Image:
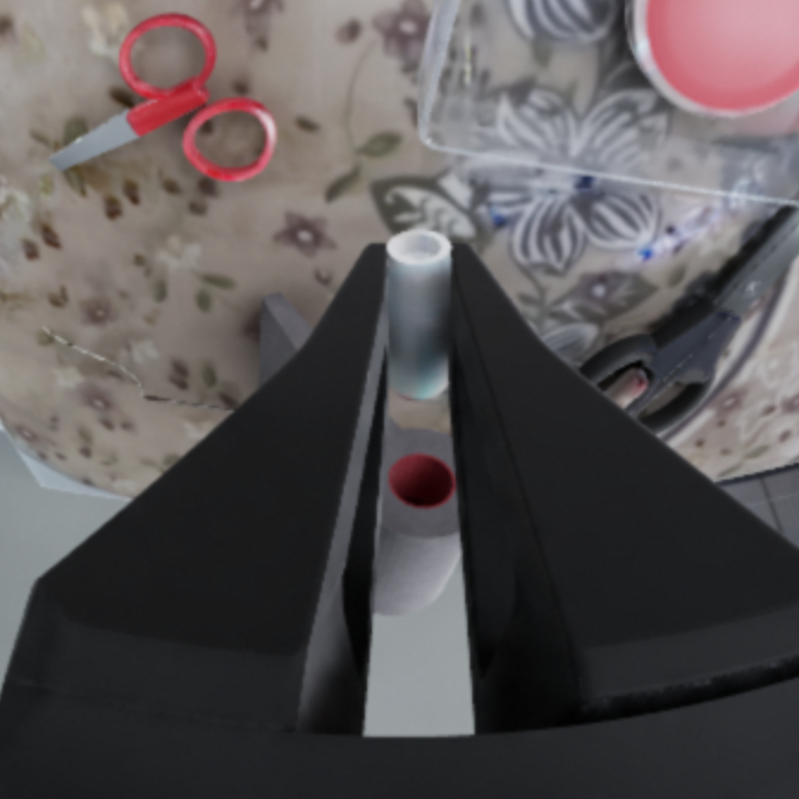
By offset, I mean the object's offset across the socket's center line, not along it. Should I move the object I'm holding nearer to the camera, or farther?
I should move it nearer.
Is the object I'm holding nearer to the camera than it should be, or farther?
It's farther than it should be.
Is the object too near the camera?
No
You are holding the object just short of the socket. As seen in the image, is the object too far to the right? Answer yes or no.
No
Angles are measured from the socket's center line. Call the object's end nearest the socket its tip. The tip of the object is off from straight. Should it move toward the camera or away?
away
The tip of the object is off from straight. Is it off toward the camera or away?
toward
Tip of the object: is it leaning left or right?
Right.
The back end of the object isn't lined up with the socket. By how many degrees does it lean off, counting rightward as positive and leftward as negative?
-10.1°
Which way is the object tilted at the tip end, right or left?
Right
